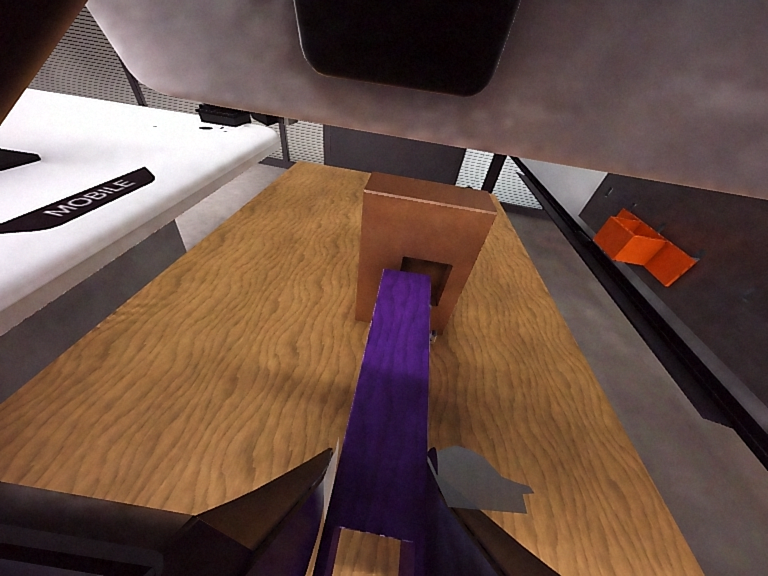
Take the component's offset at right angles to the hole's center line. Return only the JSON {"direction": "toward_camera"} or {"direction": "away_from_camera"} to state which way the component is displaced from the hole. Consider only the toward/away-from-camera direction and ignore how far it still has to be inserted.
{"direction": "away_from_camera"}
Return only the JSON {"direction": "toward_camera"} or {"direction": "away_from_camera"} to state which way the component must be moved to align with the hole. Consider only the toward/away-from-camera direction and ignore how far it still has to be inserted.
{"direction": "toward_camera"}
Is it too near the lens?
No
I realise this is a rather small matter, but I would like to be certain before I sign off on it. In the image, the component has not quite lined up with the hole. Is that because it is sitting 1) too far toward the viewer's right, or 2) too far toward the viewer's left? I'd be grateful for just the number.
2
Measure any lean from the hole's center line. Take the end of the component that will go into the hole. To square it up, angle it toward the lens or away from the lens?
Away from the lens
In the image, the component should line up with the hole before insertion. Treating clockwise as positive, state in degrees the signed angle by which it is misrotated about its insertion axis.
-3°
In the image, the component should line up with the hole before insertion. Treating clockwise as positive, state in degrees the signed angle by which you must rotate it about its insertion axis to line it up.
+3°
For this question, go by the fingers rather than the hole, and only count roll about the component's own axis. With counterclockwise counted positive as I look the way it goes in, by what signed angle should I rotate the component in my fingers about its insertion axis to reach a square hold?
-3°
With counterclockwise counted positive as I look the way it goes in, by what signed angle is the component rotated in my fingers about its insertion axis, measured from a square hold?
3°
